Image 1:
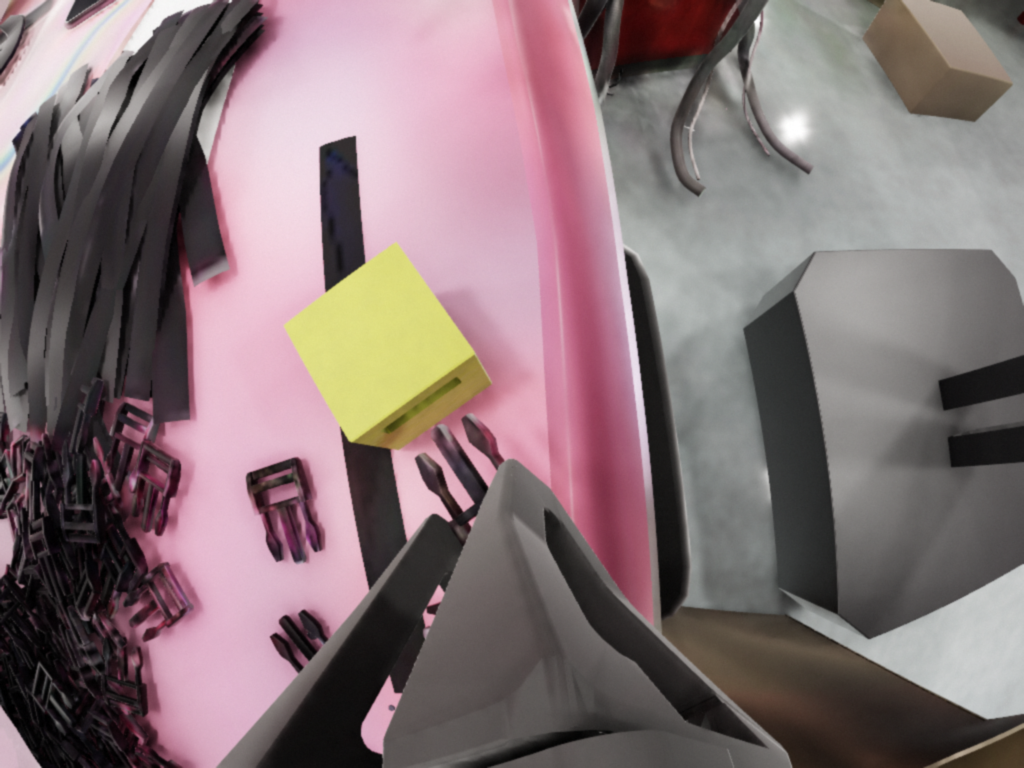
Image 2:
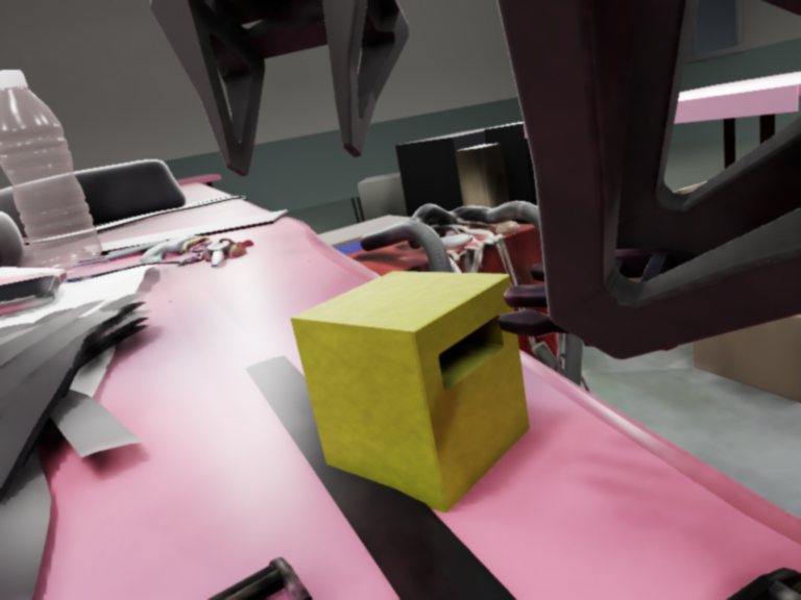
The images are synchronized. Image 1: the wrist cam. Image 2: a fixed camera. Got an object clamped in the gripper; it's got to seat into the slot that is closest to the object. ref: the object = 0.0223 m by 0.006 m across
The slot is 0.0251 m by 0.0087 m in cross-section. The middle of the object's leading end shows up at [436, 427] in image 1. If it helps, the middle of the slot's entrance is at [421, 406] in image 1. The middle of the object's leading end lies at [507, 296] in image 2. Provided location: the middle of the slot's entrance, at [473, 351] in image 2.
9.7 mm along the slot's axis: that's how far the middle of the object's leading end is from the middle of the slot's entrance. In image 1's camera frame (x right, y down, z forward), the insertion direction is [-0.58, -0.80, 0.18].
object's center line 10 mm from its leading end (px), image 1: [459, 462]
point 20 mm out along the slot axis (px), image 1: [463, 467]
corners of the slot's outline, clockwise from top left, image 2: [438, 355], [499, 314], [504, 347], [444, 392]
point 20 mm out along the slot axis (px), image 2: [555, 361]
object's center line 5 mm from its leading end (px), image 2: [528, 296]
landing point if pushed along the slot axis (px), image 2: [469, 294]
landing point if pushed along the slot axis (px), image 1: [415, 395]
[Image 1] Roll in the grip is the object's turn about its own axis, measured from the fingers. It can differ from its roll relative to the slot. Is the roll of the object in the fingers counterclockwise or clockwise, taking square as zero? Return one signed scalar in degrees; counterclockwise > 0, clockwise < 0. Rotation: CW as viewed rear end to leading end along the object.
2
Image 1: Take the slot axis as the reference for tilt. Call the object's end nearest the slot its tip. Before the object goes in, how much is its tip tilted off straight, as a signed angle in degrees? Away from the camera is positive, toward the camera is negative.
+3°
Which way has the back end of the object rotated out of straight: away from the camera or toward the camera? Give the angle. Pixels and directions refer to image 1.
Toward the camera, 3°
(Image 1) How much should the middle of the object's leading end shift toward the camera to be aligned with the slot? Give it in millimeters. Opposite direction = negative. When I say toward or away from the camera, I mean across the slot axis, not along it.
-13.1
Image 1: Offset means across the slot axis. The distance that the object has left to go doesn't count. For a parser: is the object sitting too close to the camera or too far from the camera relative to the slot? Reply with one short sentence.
It is too close to the camera.
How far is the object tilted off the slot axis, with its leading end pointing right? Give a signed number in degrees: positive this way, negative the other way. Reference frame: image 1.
1
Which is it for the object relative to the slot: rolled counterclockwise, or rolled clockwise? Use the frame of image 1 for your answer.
counterclockwise
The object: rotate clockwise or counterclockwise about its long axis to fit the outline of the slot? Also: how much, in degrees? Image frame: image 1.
clockwise, 21°
